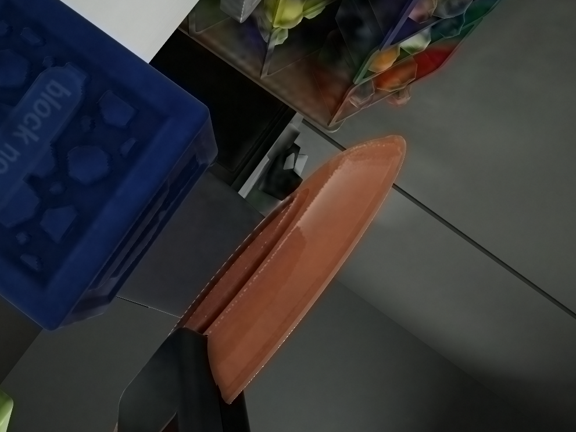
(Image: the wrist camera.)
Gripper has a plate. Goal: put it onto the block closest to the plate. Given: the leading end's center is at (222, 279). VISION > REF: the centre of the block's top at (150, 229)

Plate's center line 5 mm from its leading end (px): (240, 293)
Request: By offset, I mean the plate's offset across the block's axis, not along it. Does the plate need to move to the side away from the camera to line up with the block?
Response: Yes
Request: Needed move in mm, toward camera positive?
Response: -4 mm
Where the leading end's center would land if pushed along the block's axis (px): (149, 226)
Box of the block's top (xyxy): [50, 113, 222, 337]
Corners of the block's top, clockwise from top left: (214, 113), (222, 151), (101, 317), (50, 337)
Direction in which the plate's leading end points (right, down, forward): [-0.76, -0.64, 0.00]
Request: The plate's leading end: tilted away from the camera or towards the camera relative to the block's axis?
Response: Towards
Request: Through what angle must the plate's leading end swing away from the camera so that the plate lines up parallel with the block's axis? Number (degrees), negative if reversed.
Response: 5
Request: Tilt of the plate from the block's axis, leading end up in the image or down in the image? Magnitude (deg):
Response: 4° up
